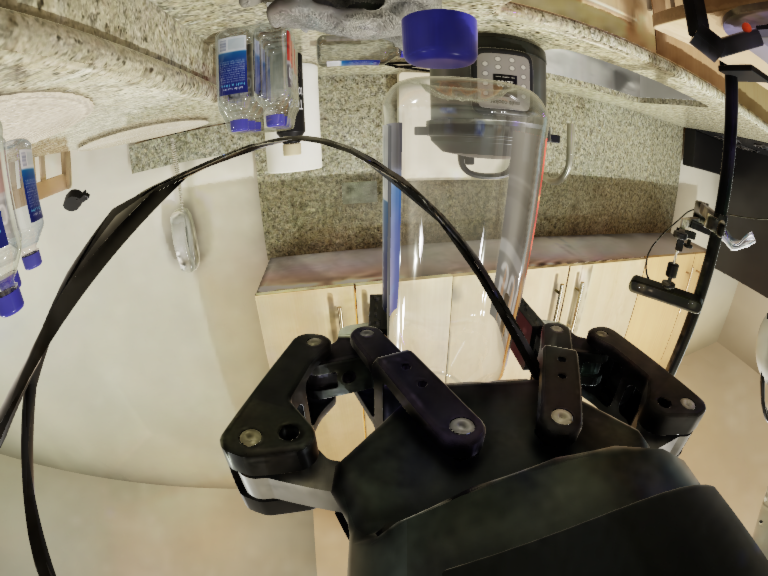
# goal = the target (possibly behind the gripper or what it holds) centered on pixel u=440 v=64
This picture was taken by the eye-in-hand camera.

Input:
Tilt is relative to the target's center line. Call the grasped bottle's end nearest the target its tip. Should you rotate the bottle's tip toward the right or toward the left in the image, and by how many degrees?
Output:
Toward the left, 3°
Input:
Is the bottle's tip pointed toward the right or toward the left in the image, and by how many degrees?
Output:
Toward the right, 3°
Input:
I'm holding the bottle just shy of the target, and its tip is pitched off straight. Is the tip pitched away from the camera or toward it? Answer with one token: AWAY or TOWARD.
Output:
TOWARD
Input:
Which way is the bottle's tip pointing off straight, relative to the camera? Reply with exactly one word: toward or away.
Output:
toward
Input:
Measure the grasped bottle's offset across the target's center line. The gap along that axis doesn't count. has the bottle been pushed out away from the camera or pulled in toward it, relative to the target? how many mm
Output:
pulled in toward the camera, 7 mm
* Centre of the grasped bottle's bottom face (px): (464, 83)
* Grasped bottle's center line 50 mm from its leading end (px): (457, 202)
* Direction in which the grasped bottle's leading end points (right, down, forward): [0.00, -0.88, -0.48]
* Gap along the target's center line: 9 mm
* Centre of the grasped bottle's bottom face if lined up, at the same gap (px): (441, 85)
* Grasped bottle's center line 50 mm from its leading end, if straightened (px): (463, 204)
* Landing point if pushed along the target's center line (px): (463, 61)
